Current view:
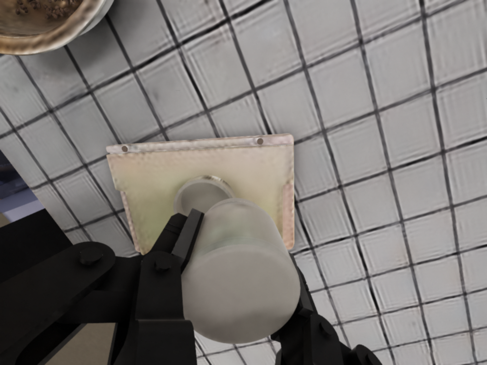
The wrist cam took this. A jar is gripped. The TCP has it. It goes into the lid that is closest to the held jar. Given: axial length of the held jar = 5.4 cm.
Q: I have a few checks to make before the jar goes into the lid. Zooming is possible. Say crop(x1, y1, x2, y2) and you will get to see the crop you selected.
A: crop(130, 120, 340, 330)
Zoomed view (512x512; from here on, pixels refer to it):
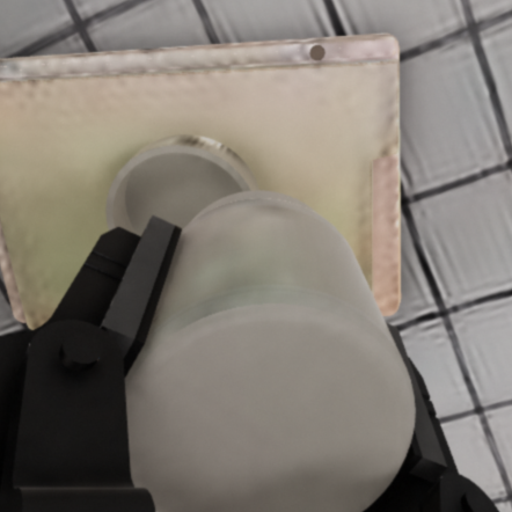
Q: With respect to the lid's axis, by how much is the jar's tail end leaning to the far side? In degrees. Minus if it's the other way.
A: -4
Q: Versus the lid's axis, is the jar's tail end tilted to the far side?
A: no
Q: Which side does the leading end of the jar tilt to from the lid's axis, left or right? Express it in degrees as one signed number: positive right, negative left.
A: -6
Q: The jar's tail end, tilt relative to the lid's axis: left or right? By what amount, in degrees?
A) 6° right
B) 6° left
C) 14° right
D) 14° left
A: A
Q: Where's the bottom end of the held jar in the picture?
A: (257, 267)
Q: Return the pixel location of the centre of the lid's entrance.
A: (181, 219)
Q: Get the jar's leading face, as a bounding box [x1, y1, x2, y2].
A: [174, 190, 338, 338]
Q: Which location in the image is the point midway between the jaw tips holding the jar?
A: (256, 315)
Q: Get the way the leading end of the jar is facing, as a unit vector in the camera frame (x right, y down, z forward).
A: [-0.07, -0.27, 0.96]
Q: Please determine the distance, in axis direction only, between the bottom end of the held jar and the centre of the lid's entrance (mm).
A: 25.5
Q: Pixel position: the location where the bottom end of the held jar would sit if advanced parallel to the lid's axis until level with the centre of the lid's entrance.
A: (265, 224)
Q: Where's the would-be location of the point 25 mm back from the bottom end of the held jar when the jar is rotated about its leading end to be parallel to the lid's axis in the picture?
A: (246, 329)
